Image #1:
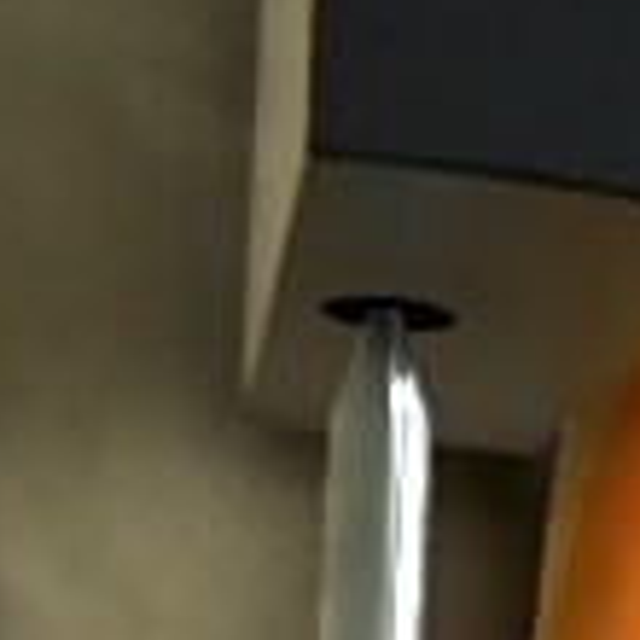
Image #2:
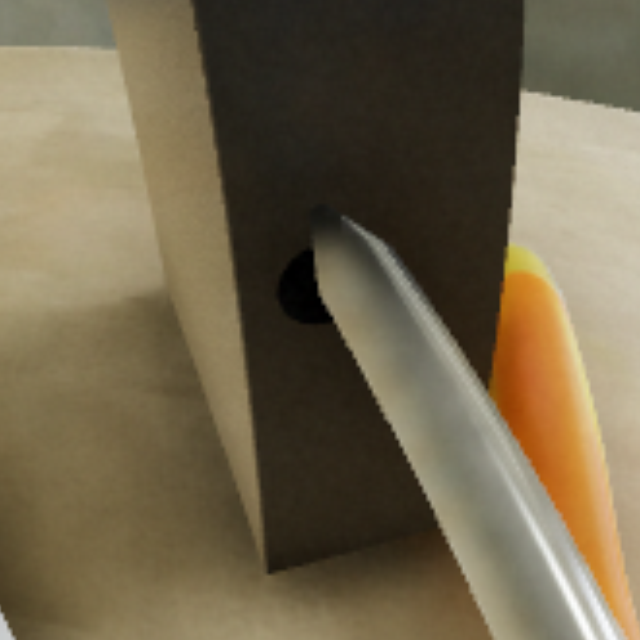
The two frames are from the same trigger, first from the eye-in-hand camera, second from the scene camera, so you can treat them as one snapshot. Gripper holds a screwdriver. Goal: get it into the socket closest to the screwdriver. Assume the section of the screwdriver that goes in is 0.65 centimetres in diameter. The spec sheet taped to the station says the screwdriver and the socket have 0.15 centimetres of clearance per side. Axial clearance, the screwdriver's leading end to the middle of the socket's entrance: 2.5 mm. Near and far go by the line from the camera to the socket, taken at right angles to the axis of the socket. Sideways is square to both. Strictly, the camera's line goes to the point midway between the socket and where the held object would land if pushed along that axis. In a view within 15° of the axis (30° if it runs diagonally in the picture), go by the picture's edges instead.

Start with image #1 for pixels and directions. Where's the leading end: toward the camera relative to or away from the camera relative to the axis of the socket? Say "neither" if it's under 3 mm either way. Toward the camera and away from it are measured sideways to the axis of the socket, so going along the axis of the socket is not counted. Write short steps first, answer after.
Image #1: leading end at [385, 311], socket at [389, 314]
Image #2: leading end at [320, 214], socket at [328, 283]
Let g be the gap along the axis, d the offset away from image #1's camera, and s the offset to the right in image #1
s ≈ -0.3 mm
In image #1 it looks -0.2 mm out along the axis: 0.96 g + 0.27 d = -0.2
In image #2 it looks -5.0 mm out along the axis: 0.69 g + 0.7 d + 0.19 s = -5.0
Solving: g = 2.5 mm, d = -9.5 mm
Answer: Toward
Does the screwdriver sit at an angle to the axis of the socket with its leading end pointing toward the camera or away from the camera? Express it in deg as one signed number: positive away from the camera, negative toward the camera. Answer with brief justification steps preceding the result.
Leading end at [385, 311]
10 mm back along its center line: [380, 450]
If it were straight, that would be at [377, 450]
The difference has a component of 0.3 px away from the camera
At about 2.99 px/mm, that's 0.3 / 2.99 = 0.1 mm
Its back end leans asin(0.1 / 10) = 1° that way, so its leading end points toward the camera
Answer: -1
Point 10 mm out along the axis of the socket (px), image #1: [381, 444]
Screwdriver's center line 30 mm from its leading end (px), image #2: [494, 507]
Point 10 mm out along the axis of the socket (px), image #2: [369, 358]
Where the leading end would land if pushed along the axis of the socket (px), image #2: [309, 197]
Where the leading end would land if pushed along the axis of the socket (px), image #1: [387, 277]
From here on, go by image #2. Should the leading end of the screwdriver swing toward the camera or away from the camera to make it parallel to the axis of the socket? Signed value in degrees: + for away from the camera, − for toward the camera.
1
